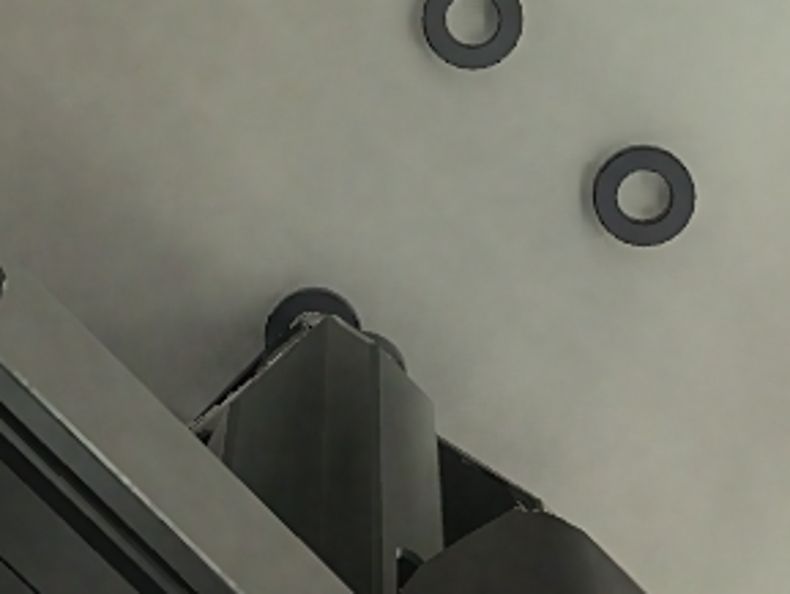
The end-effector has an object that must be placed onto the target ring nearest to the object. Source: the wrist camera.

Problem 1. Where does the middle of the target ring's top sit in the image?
[312, 339]

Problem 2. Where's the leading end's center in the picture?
[358, 373]

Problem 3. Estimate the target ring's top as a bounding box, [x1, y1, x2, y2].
[264, 291, 361, 387]

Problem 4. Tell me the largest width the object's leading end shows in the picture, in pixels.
99 px

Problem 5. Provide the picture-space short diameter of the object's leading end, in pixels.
88 px

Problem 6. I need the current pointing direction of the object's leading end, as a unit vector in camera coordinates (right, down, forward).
[0.07, -0.30, 0.95]

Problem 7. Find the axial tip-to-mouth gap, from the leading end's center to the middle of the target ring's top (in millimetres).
1.2 mm

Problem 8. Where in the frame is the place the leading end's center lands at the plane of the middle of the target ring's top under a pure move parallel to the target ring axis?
[359, 370]

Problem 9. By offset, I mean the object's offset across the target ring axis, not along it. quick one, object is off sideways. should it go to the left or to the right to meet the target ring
to the left

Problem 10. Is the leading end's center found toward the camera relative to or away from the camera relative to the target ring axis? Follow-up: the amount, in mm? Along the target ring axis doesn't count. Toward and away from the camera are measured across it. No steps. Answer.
Away, 1.5 mm

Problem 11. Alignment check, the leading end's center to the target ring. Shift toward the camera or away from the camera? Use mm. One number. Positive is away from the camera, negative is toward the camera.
-1.5

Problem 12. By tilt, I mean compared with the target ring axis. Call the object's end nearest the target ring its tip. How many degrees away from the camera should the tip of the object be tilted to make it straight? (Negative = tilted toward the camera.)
11°
